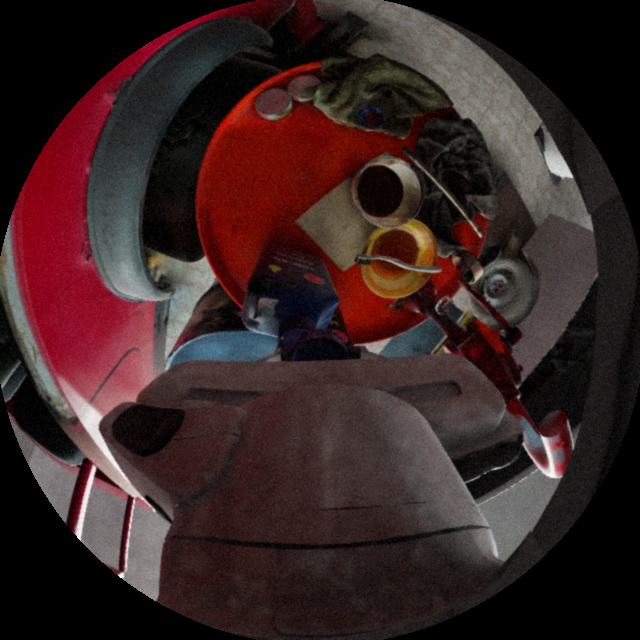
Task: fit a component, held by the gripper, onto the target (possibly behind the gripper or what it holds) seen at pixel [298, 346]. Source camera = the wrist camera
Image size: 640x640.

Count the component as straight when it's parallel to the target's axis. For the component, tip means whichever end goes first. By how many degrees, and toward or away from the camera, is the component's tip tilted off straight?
25 degrees, away from the camera.
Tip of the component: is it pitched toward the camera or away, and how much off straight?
Away, 25°
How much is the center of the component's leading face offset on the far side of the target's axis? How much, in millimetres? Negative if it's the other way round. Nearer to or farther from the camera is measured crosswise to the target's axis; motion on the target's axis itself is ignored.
-6
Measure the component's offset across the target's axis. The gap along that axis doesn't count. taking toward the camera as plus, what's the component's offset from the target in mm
+6 mm
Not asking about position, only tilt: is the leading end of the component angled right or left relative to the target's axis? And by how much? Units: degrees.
right, 4 degrees
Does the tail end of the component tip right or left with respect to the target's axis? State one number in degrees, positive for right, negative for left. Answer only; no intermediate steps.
-4
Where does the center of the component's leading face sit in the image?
(320, 355)
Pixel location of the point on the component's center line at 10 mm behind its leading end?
(320, 359)
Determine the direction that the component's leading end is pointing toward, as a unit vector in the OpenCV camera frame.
[-0.01, -0.16, 0.99]
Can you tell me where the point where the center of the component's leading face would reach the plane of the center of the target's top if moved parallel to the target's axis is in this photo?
(318, 339)
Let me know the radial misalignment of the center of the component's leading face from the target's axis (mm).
20 mm
